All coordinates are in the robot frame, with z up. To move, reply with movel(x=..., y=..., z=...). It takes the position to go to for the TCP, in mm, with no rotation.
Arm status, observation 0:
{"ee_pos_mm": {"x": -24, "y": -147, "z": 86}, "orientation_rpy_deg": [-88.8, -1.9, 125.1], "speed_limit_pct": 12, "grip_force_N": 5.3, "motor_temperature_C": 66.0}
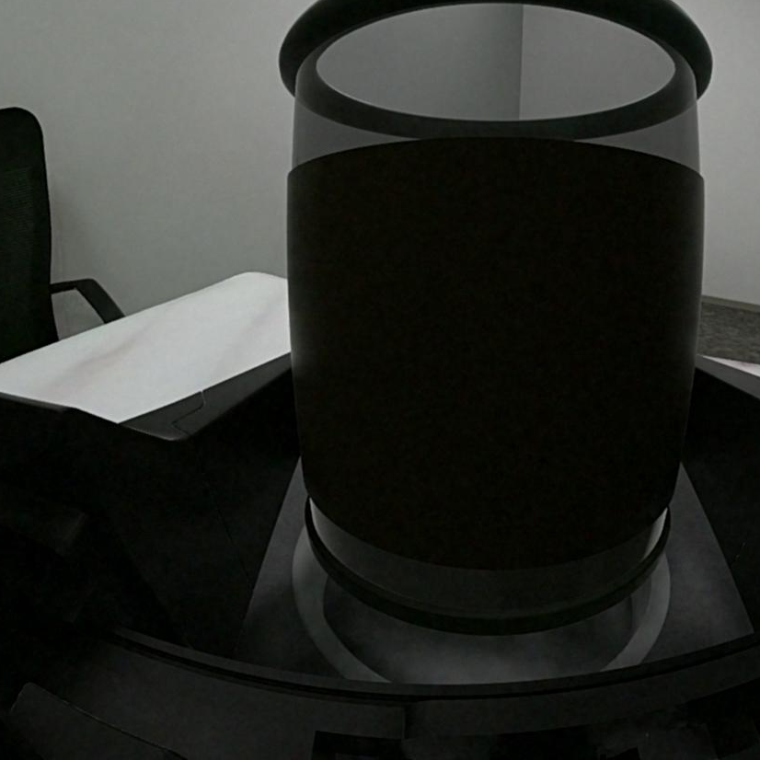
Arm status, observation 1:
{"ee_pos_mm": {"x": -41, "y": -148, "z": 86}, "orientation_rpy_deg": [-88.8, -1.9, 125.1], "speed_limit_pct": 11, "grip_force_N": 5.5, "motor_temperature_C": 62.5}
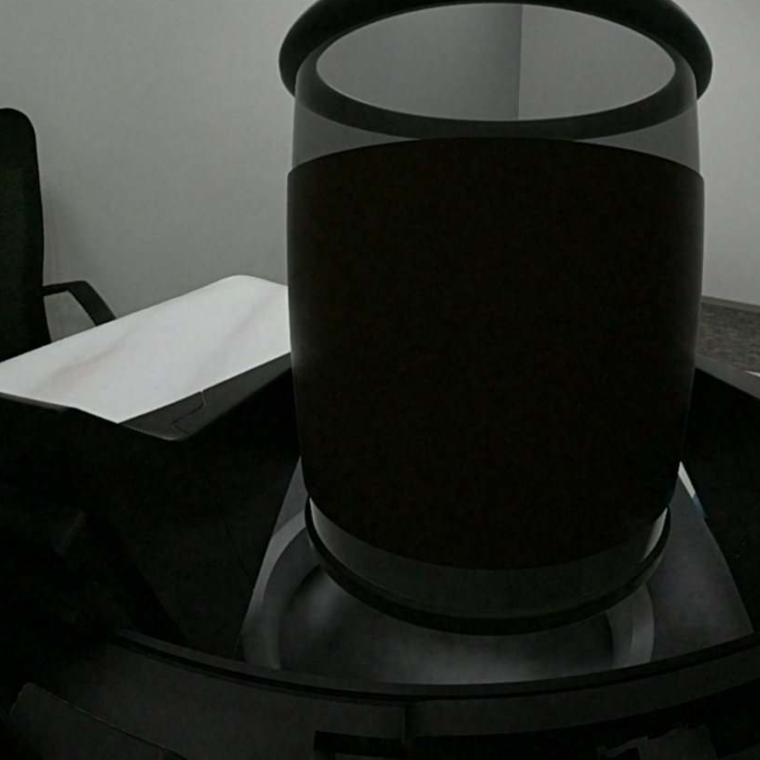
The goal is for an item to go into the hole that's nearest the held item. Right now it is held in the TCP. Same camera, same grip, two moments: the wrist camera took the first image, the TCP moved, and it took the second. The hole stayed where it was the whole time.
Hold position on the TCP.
movel(x=-41, y=-148, z=86)
